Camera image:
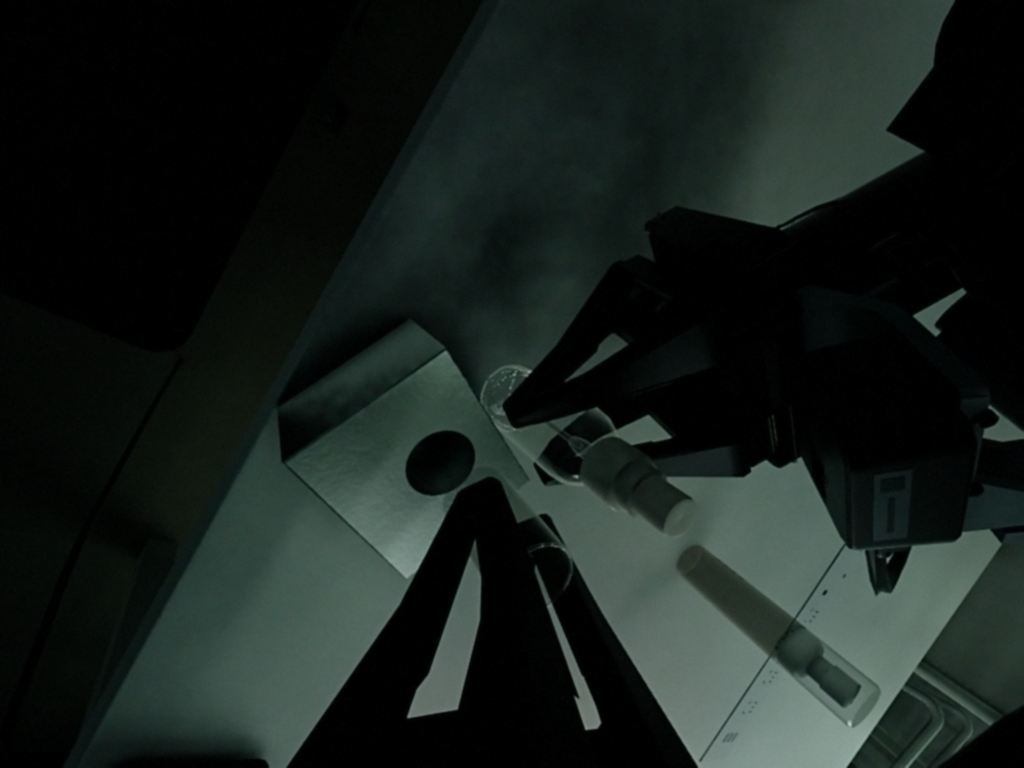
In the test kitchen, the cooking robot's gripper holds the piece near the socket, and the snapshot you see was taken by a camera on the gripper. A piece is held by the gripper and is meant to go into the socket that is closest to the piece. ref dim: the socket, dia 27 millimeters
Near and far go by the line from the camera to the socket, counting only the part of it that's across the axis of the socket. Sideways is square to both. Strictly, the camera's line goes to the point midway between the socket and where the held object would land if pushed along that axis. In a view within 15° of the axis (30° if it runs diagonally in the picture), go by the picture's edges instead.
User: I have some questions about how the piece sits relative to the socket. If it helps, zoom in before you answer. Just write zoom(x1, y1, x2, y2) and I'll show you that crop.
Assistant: zoom(390, 390, 580, 580)
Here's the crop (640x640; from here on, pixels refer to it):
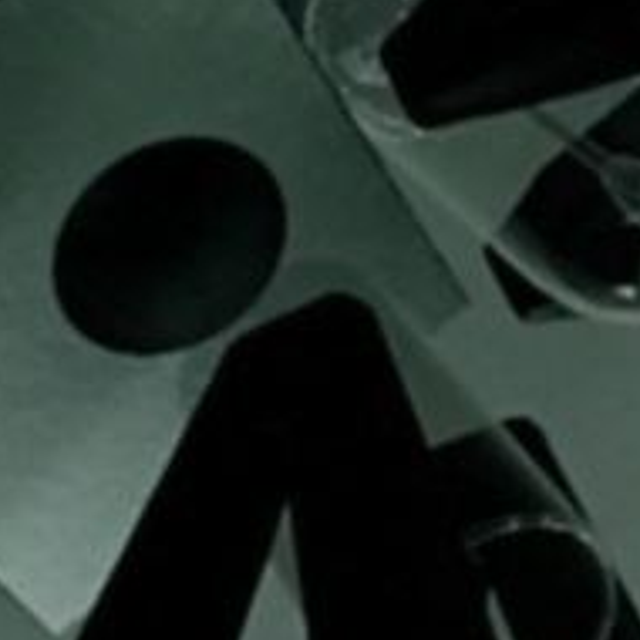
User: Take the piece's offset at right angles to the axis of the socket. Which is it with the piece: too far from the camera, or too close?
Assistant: Too far from the camera, 3 mm.
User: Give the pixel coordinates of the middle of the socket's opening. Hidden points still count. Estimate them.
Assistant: (173,248)
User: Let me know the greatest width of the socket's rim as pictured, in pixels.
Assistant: 251 px
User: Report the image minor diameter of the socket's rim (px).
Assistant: 199 px
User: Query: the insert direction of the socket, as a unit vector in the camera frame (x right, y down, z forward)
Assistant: [-0.45, -0.34, 0.83]
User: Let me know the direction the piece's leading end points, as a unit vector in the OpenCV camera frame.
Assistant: [-0.45, -0.32, 0.84]
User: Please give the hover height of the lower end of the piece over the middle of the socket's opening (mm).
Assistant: 24 mm
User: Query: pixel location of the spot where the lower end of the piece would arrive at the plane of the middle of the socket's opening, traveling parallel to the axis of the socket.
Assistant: (208,250)
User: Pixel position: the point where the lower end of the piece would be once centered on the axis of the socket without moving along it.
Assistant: (254,367)
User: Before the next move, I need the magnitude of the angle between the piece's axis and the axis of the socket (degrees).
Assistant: 1 degree
